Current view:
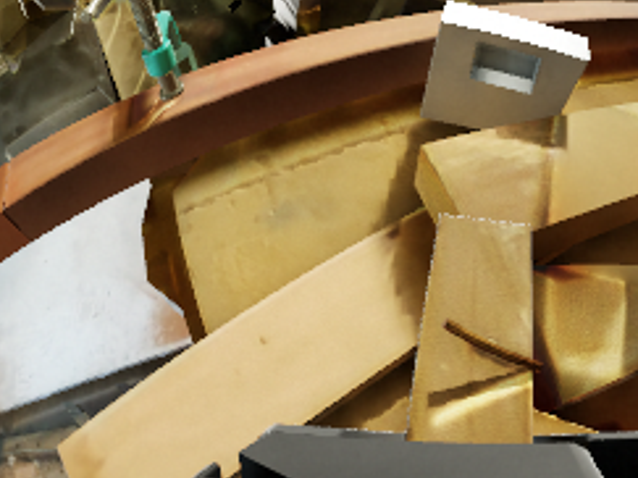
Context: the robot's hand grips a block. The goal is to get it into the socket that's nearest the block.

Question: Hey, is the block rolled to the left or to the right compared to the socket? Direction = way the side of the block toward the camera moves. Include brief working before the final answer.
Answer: Across its leading end, its midline runs from (440, 236) to (530, 247)
Matched to the socket, that would run from (440, 231) to (529, 252)
So it's rolled about 9° to the left
Final answer: left
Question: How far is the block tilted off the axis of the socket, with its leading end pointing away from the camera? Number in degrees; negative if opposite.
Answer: 13
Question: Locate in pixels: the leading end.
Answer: (485, 241)
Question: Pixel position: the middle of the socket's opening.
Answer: (504, 68)
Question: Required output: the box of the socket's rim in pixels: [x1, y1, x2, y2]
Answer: [470, 41, 541, 94]
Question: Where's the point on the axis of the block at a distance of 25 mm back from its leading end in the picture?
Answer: (481, 280)
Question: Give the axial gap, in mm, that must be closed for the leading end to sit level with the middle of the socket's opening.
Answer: Hard to tell from this far: about 136 to 170 mm. A closer look would settle it.
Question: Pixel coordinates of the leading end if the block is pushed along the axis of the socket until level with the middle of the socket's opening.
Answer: (505, 68)
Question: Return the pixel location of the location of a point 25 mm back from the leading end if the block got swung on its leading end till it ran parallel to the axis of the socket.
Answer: (480, 286)
